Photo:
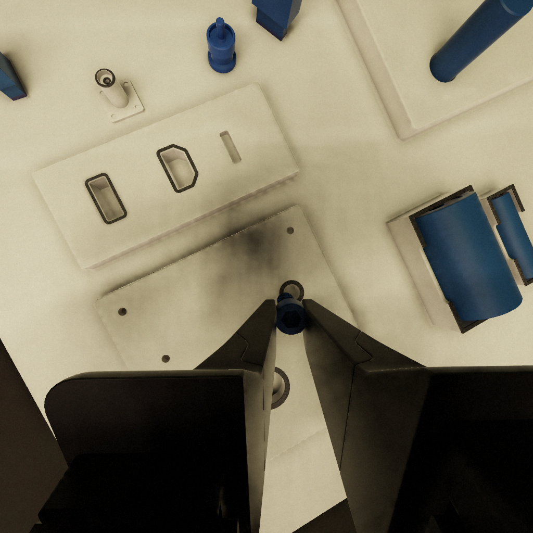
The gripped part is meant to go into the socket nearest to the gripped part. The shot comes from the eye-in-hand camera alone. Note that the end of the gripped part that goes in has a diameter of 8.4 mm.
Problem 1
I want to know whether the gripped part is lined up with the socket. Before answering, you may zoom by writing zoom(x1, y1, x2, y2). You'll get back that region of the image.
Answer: zoom(240, 240, 340, 340)
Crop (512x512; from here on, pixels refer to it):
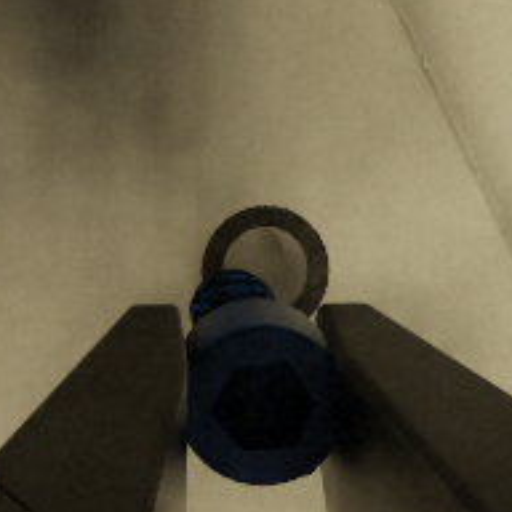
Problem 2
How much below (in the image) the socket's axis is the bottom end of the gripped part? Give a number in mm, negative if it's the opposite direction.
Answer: 3.3
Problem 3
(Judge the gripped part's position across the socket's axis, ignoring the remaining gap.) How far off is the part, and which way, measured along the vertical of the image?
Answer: 3.3 mm toward the bottom
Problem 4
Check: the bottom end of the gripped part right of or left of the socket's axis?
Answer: left
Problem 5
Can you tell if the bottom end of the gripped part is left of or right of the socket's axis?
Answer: left
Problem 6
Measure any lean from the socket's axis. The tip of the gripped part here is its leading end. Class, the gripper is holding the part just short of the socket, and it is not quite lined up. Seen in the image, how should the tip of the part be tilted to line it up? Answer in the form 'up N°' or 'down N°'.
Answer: down 7°
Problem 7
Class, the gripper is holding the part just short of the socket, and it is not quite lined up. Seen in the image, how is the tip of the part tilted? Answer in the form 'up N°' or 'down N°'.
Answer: up 7°
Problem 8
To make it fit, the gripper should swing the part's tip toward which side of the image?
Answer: Left
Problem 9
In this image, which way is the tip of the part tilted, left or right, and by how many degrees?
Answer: Right, 7 degrees
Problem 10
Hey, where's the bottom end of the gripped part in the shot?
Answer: (231, 309)
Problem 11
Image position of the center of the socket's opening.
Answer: (265, 270)
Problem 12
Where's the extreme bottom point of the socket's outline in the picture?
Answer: (265, 315)
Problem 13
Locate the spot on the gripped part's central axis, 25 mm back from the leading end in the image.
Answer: (256, 388)
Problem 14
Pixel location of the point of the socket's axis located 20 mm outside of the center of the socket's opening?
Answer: (317, 293)
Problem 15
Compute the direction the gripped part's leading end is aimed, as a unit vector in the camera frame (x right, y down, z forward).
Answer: [0.00, -0.12, 0.99]
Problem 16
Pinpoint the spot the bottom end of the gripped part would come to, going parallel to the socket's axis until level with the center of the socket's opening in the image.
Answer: (224, 304)
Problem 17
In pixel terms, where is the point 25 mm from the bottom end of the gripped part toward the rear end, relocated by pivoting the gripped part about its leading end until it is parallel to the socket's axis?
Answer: (294, 348)
